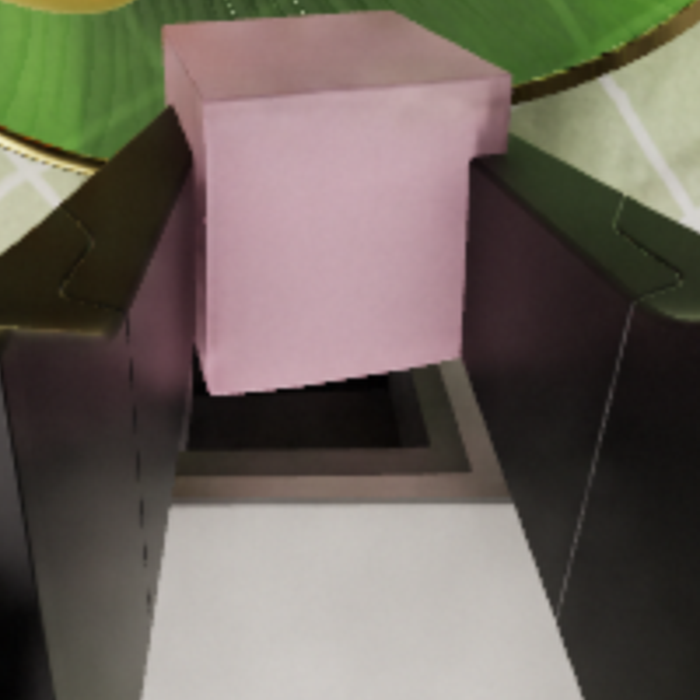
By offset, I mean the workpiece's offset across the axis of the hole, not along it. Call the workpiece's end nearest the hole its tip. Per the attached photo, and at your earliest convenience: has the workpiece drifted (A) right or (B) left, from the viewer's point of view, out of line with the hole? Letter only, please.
A
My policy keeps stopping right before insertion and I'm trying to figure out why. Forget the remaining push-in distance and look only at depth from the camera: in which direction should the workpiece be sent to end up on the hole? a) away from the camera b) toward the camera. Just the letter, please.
a
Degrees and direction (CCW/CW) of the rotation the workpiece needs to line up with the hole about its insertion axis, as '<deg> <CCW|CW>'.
12.7 CW
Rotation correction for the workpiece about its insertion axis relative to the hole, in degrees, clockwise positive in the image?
+12.7
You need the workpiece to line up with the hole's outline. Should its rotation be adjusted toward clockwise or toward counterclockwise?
It should be adjusted toward clockwise.
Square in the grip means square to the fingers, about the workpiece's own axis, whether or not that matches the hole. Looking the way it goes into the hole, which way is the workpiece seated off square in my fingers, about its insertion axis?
Counterclockwise
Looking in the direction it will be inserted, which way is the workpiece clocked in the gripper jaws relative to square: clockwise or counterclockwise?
Counterclockwise
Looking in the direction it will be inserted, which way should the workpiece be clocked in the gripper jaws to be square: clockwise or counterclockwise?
Clockwise
